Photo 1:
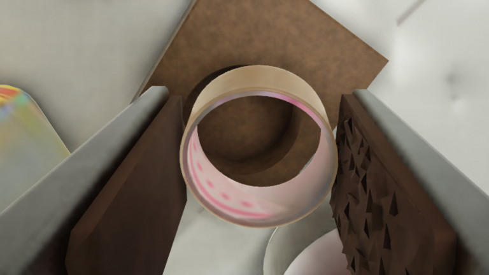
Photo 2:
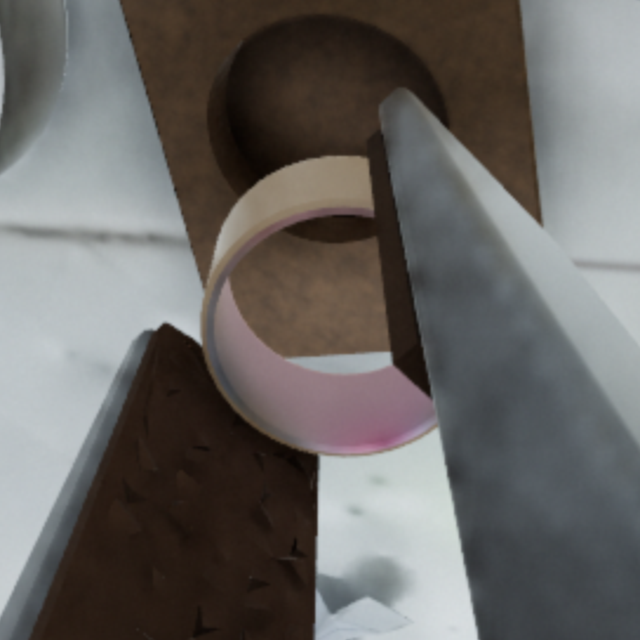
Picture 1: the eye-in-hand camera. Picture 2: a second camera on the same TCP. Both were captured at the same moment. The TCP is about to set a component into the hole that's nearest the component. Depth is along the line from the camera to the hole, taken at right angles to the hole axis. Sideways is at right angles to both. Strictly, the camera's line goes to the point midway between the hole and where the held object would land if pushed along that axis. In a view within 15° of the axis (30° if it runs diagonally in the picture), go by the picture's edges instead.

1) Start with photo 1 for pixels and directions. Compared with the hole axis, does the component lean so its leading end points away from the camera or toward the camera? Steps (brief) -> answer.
Leading end at x=258, y=133
10 mm back along its center line: x=257, y=151
If it were straight, that would be at x=266, y=153
The difference has a component of 4.5 px toward the camera
At about 4.15 px/mm, that's 4.5 / 4.15 = 1.1 mm
Its back end leans asin(1.1 / 10) = 6° that way, so its leading end points away from the camera
So: away

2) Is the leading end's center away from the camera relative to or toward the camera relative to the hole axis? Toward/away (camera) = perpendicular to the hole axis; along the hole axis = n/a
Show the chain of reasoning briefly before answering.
Photo 1: leading end at x=258, y=133, hole at x=242, y=123
Photo 2: leading end at x=343, y=272, hole at x=325, y=132
Let g be the gap along the axis, d the offset away from photo 1's camera, and s the offset to the right in photo 1
s ≈ 3.1 mm
In photo 1 it looks 3.2 mm out along the axis: 0.43 g + 0.9 d - 0.03 s = 3.2
In photo 2 it looks 10.4 mm across the axis (right is positive): -1.0 d + 0.02 s = 10.4
Solving: g = 29.3 mm, d = -10.3 mm
So: toward

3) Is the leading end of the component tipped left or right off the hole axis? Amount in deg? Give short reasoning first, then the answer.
Leading end at x=258, y=133
10 mm back along its center line: x=257, y=151
If it were straight, that would be at x=266, y=153
The difference has a component of 7.4 px left
At about 4.8 px/mm, that's 7.4 / 4.8 = 1.5 mm
Its back end leans asin(1.5 / 10) = 9° that way, so its leading end points right
So: right, 9°

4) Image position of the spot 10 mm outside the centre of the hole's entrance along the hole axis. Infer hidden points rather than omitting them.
x=246, y=138

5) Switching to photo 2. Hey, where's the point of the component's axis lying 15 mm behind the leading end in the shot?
x=343, y=327

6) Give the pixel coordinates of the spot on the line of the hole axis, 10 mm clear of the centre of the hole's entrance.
x=312, y=156

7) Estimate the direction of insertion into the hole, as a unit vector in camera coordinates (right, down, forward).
[0.18, -0.45, 0.87]

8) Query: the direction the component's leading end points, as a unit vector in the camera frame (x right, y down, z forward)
[0.02, -0.37, 0.93]

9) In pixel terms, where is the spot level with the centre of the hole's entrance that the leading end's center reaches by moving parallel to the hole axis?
x=375, y=181

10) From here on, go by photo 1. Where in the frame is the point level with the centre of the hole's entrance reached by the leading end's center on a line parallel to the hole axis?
x=241, y=90

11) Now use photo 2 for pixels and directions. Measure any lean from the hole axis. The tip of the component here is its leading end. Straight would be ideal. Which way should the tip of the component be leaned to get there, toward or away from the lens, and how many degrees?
Toward the lens, 8°

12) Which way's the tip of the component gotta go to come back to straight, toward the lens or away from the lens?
Toward
